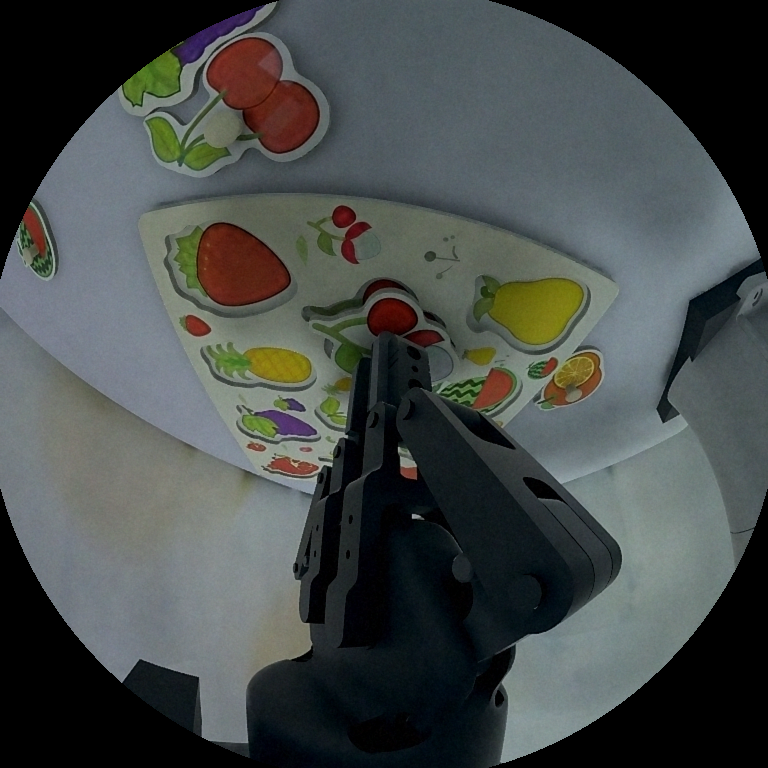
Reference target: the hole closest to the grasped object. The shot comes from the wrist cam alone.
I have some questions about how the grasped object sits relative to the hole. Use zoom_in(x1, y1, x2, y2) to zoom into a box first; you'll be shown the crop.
zoom_in(240, 130, 530, 420)
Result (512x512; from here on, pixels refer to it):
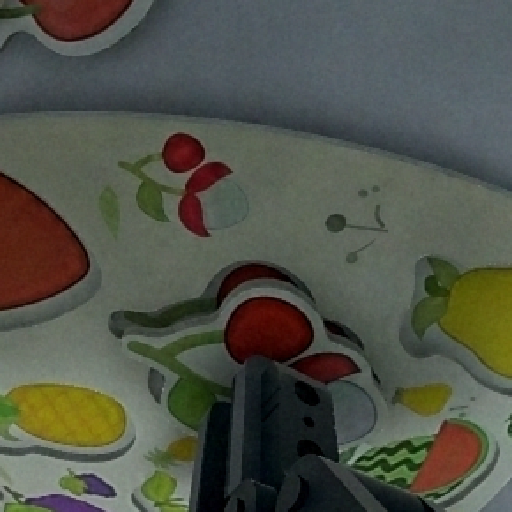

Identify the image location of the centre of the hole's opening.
x=254, y=372

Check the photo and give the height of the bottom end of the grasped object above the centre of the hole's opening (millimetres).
1.2

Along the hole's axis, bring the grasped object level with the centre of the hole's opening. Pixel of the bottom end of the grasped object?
x=263, y=381

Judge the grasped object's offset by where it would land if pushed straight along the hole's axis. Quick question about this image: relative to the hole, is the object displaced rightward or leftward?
It's displaced rightward.

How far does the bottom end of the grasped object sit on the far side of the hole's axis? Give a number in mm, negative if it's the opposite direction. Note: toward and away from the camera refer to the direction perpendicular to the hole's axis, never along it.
3.4

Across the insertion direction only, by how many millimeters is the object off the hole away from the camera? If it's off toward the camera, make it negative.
+3.4 mm
